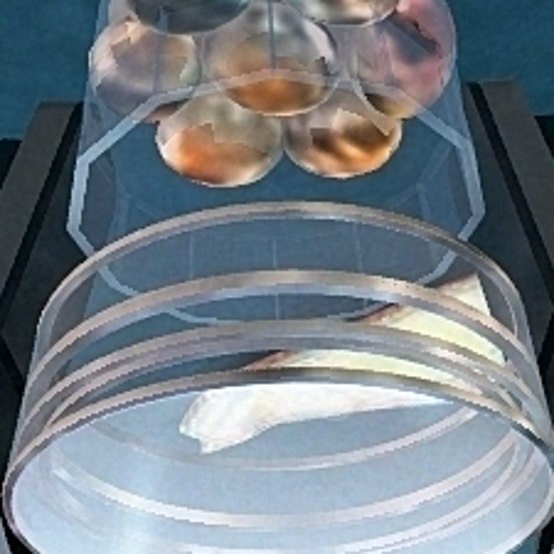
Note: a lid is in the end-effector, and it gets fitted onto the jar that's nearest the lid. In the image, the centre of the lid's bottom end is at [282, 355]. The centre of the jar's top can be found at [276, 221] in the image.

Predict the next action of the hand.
Shift the lid 8.9 mm closer to the camera. Then push it straight on.
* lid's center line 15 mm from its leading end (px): [287, 488]
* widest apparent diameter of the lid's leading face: 488 px
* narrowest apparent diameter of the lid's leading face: 263 px
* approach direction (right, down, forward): [-0.03, -0.70, 0.72]
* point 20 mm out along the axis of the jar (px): [284, 381]
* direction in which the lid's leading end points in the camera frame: [-0.02, -0.67, 0.74]
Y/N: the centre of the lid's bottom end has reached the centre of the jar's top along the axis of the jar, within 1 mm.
no
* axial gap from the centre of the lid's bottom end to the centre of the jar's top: 12.3 mm
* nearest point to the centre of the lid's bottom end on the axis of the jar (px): [281, 313]
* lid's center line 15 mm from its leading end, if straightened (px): [289, 490]
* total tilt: 2 degrees
